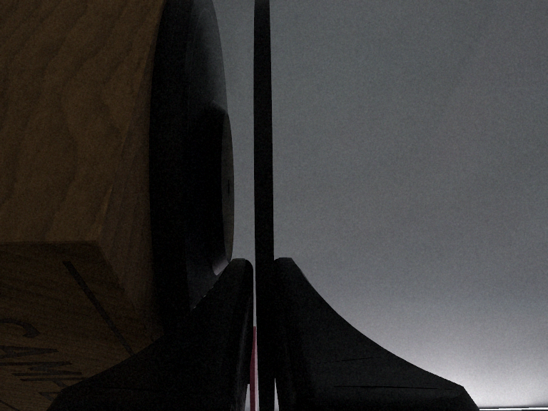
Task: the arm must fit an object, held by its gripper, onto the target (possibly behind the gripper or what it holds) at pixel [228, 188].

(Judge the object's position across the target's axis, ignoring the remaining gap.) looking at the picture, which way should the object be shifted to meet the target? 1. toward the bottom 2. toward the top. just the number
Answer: 2
